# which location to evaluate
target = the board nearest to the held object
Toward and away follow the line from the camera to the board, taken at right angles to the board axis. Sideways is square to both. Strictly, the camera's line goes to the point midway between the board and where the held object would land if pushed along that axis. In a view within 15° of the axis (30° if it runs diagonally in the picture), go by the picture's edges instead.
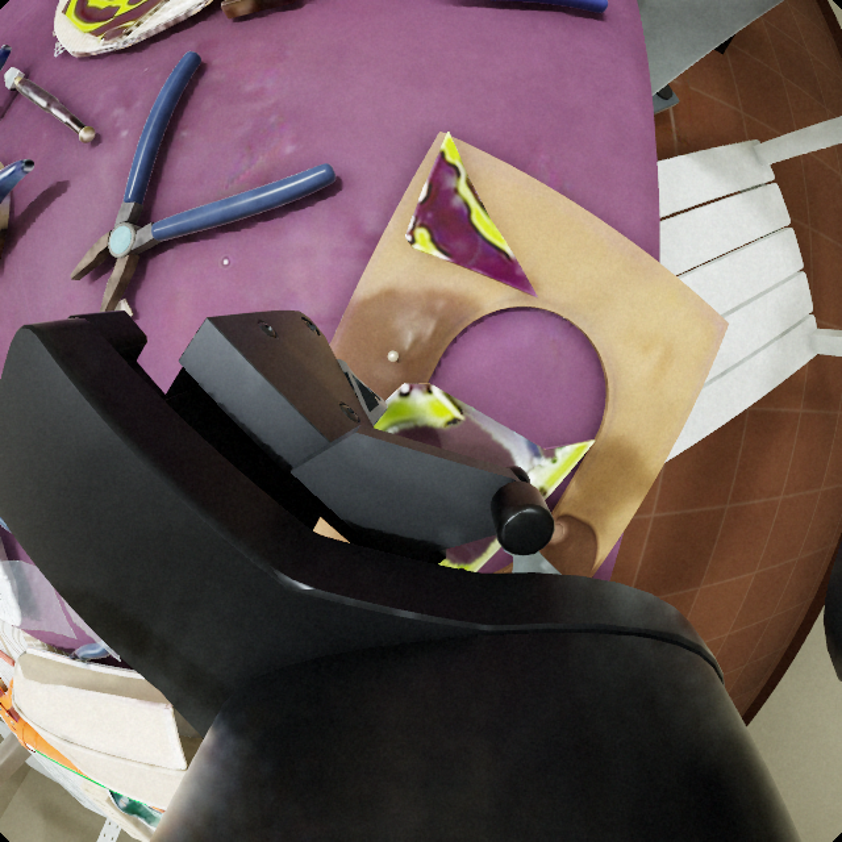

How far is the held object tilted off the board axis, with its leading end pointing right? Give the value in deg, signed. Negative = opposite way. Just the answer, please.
-8
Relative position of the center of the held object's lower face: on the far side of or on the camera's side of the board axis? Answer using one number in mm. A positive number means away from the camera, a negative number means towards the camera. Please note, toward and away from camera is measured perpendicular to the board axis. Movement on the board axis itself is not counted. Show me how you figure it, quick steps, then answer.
Leading end at (437, 478), board at (490, 468)
Gap along the axis ≈ 30.9 mm
Pushed straight on, it lands at (431, 450)
Its miss has a component of 39.1 px towards the camera
Scale that way ≈ 2.18 px/mm
Offset = 39.1 / 2.18 = 17.9 mm
=> -17.9
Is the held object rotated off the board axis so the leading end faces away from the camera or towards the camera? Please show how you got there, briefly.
If it were straight, the held object would be seen about 23° from end-on
It's seen about 18° from end-on
Its back end leans 23 - 18 = 5° towards the camera, so its leading end points away from the camera
=> away
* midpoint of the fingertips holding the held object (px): (438, 486)
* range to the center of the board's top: 17.7 cm
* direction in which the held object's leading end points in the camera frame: [-0.14, -0.12, 0.98]
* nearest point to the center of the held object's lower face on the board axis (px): (508, 497)
